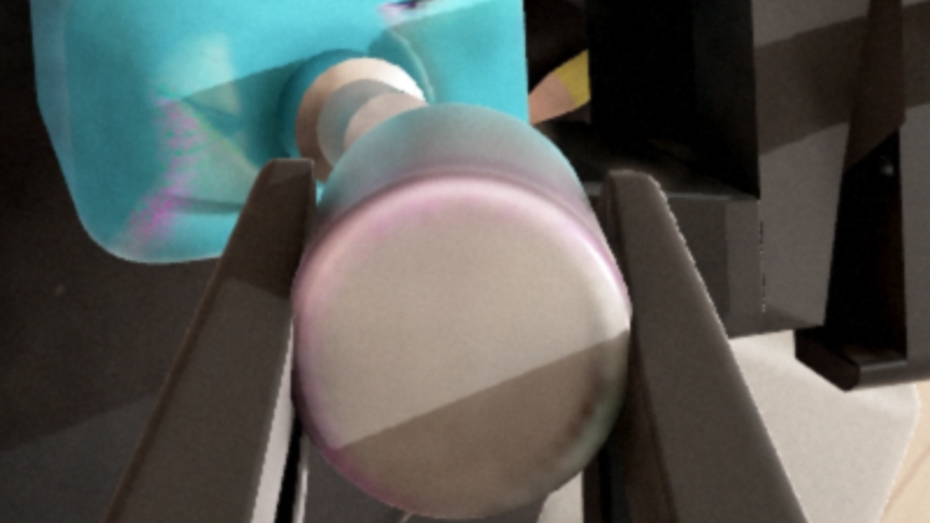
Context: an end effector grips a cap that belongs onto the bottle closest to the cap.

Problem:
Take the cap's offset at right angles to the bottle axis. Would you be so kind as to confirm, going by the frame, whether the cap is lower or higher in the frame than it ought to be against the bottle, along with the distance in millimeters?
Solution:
Lower, 3 mm

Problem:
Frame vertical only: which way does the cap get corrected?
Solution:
Toward the top

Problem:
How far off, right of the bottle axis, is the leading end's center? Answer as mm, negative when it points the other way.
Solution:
-3

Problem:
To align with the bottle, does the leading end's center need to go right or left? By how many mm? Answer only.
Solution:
right, 3 mm

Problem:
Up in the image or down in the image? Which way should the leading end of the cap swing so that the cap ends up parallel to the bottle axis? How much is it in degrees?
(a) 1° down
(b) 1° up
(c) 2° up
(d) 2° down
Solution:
d

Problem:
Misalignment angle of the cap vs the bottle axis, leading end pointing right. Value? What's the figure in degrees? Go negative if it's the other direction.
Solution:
+18

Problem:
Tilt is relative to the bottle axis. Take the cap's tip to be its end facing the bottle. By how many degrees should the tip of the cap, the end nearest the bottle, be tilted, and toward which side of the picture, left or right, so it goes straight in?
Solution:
18° to the left

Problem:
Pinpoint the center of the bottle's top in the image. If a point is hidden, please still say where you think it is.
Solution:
(395, 145)

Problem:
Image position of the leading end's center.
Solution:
(453, 241)

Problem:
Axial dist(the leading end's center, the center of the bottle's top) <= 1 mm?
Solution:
no

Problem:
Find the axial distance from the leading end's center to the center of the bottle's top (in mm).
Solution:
26 mm

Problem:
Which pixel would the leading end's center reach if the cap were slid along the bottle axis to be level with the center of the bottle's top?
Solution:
(361, 176)

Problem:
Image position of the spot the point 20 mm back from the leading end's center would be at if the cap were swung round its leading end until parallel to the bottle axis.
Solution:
(558, 315)

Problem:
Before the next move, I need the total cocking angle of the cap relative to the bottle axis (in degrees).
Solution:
18°
